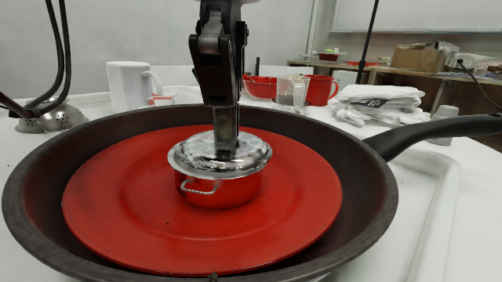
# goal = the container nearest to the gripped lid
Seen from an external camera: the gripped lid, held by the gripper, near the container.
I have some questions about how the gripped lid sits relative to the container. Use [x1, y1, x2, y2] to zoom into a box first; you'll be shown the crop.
[130, 40, 350, 260]
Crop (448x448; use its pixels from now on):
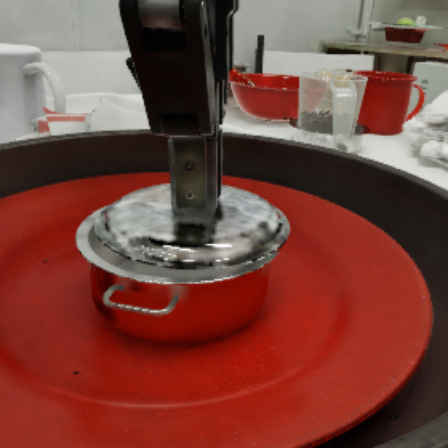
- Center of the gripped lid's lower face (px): (194, 222)
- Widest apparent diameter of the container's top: 208 px
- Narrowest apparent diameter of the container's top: 90 px
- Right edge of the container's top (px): (282, 230)
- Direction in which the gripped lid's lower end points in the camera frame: [-0.06, 0.92, 0.38]
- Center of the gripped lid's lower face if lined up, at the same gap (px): (182, 226)
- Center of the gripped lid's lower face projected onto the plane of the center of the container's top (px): (194, 224)

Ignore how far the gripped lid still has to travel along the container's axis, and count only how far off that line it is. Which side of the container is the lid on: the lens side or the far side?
the far side

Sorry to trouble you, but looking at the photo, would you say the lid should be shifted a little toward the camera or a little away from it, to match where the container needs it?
toward

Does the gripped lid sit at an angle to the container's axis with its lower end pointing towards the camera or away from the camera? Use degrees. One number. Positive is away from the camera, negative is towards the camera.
0

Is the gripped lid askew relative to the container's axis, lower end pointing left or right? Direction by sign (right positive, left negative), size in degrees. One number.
0
